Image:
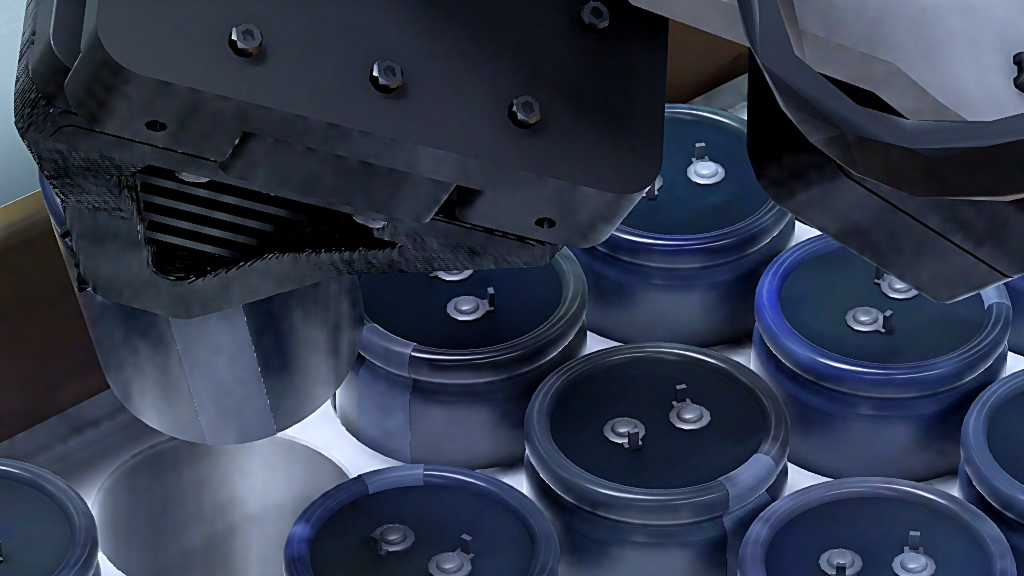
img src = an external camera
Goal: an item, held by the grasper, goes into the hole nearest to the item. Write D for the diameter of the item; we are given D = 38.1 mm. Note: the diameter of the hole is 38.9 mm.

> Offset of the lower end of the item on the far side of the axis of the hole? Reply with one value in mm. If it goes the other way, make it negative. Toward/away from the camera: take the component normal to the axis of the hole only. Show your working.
Lower end at x=231, y=328, hole at x=226, y=511
Gap along the axis ≈ 33.7 mm
Pushed straight in, it lands at x=240, y=513
Its miss has a component of 3.0 px to the near side
Scale that way ≈ 4.28 px/mm
Offset = 3.0 / 4.28 = 0.7 mm
Final answer: -0.7
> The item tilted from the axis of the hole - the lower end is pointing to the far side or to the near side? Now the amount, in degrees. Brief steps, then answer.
If it were straight, the item would be seen about 54° from end-on
It's seen about 30° from end-on
Its upper end leans 54 - 30 = 24° to the near side, so its lower end points to the far side
Final answer: 24 degrees to the far side
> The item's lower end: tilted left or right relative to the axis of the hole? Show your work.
Lower end at x=231, y=328
10 mm back along its center line: x=221, y=294
If it were straight, that would be at x=228, y=271
The difference has a component of 8.0 px left
At about 7.15 px/mm, that's 8.0 / 7.15 = 1.1 mm
Its upper end leans asin(1.1 / 10) = 6° that way, so its lower end points right
Final answer: right
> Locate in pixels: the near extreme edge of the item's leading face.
x=244, y=447
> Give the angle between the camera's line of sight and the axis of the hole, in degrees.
51
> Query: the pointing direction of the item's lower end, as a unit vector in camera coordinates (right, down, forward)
[0.08, 0.49, 0.87]
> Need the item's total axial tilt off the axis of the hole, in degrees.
25
